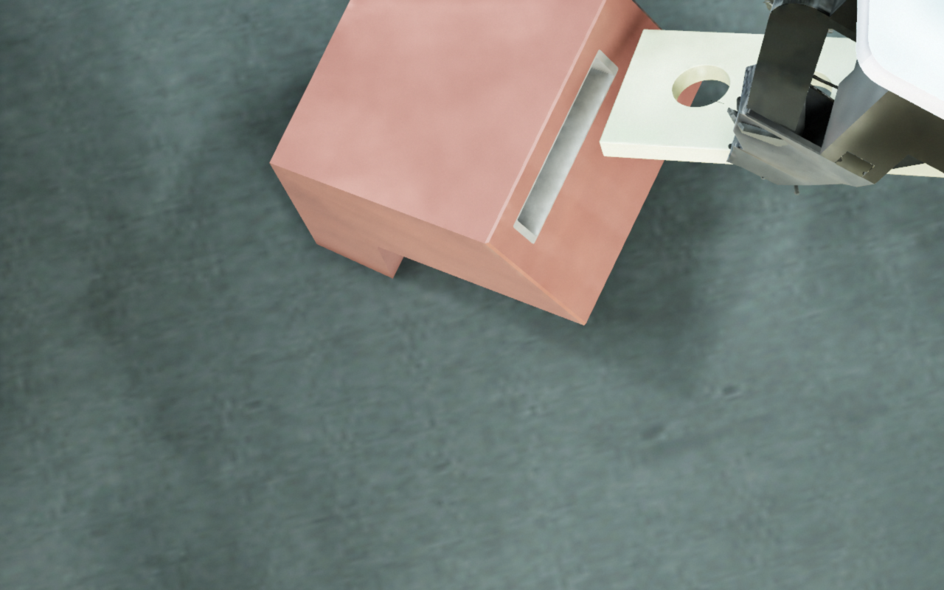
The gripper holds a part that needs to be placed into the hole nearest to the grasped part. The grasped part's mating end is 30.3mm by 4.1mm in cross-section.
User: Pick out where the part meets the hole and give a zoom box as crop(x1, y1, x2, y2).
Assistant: crop(430, 0, 840, 410)
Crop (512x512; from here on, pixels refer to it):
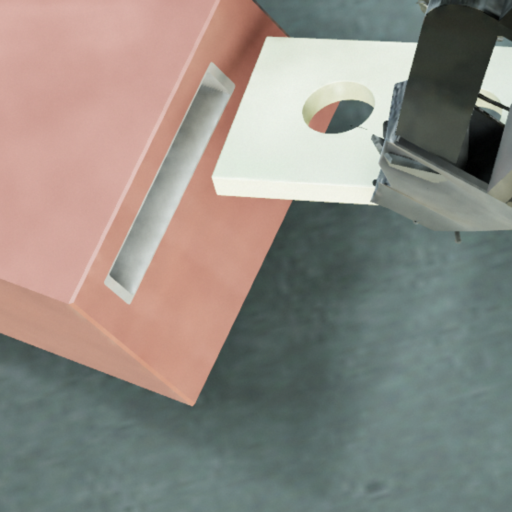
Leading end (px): x=241, y=114
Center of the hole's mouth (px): x=170, y=183
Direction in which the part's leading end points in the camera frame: [-0.92, -0.07, 0.38]
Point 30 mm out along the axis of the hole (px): x=332, y=240
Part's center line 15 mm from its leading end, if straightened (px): x=323, y=142
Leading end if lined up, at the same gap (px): x=215, y=199
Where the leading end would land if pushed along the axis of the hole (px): x=195, y=99

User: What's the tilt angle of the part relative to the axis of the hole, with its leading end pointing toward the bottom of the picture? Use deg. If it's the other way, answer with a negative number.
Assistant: 15

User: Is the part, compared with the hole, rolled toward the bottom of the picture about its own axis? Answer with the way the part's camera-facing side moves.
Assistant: No

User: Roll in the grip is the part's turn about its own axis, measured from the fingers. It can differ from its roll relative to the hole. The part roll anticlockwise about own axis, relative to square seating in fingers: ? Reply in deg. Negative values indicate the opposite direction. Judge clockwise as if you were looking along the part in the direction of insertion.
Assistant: -3

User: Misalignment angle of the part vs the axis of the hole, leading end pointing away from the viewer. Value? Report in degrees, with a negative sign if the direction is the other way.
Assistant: -9

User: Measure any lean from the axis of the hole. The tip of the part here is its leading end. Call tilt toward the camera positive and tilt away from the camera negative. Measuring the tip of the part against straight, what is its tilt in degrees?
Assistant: +9°
